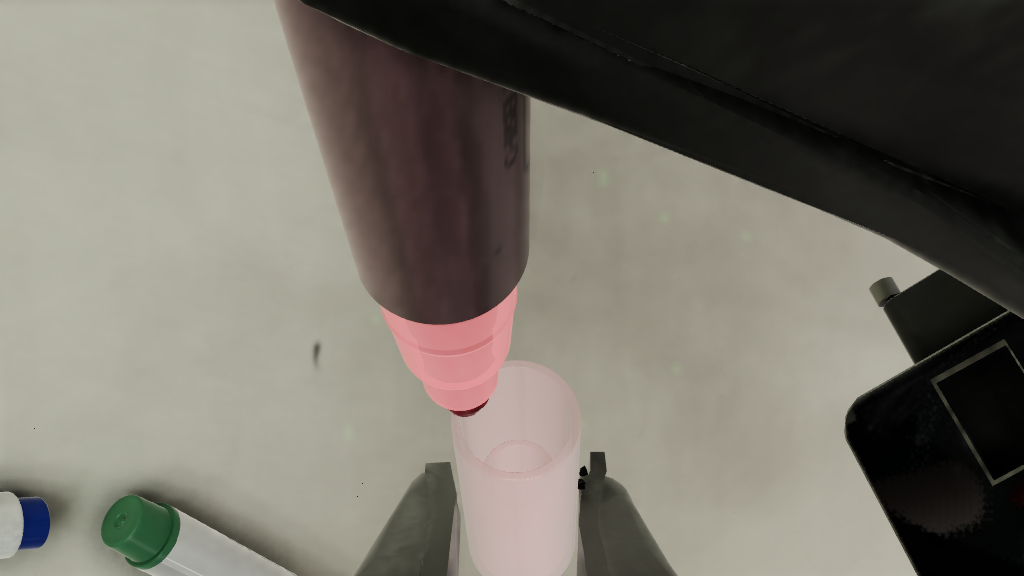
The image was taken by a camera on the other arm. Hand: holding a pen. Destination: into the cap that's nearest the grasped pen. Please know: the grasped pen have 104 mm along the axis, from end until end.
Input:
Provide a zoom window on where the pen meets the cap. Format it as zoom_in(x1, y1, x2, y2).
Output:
zoom_in(310, 136, 750, 576)
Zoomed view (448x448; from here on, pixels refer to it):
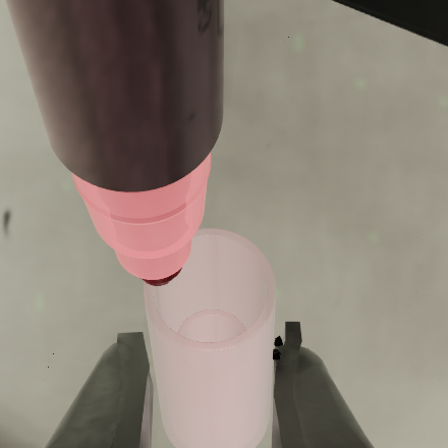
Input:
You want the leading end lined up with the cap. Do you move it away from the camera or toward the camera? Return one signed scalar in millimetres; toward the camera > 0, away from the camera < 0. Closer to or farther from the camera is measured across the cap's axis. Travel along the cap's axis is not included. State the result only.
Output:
-4.2
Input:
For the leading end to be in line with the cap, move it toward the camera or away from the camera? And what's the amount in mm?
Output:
Away, 4.2 mm
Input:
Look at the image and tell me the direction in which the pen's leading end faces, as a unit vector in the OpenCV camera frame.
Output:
[0.02, 0.47, 0.88]
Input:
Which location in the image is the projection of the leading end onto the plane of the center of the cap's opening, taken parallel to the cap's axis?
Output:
(169, 334)
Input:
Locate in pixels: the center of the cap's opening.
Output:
(209, 287)
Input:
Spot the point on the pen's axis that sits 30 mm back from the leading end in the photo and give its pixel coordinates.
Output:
(134, 83)
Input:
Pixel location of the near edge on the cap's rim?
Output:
(215, 342)
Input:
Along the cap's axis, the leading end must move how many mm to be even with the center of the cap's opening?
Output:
14.1 mm
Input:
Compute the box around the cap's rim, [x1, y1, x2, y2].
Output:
[152, 235, 266, 342]
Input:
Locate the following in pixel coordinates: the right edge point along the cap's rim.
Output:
(266, 282)
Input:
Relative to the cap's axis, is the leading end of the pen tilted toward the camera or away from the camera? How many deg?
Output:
0°
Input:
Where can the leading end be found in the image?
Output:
(161, 275)
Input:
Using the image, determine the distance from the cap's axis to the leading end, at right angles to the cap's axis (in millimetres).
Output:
5.9 mm
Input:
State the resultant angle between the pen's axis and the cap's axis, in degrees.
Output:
0°
